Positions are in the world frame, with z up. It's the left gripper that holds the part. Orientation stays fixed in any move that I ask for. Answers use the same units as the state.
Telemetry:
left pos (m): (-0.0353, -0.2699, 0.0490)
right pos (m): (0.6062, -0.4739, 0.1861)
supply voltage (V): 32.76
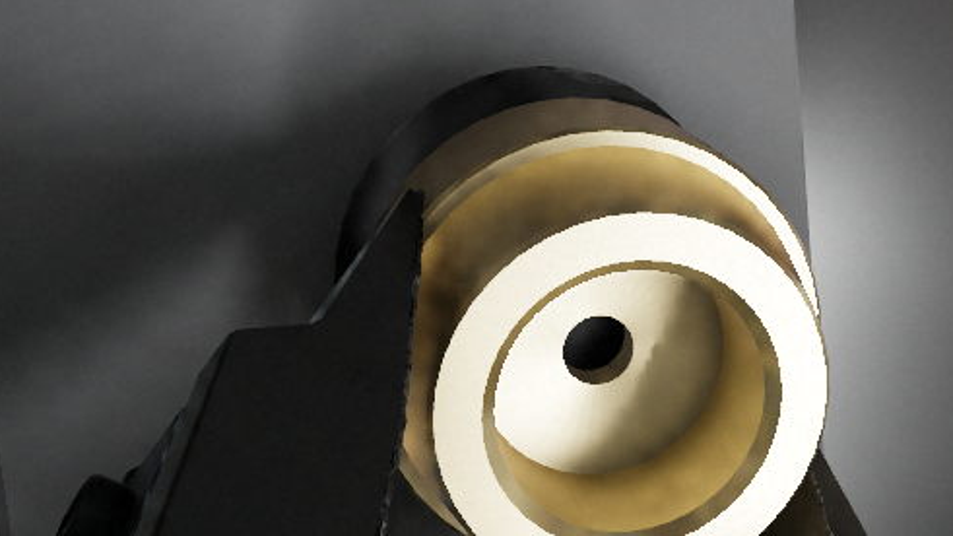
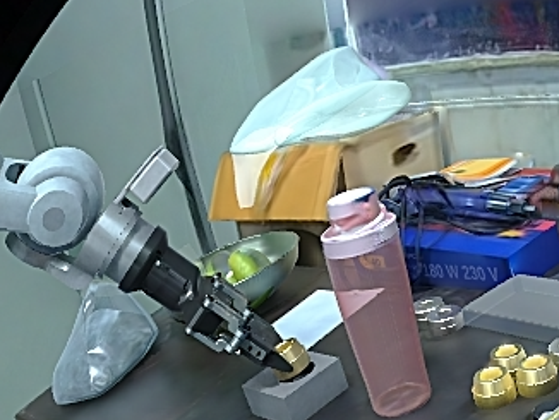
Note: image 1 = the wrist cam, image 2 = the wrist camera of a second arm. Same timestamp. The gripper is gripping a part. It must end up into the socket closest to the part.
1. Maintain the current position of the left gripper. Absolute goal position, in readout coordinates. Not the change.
(-0.0353, -0.2699, 0.0490)
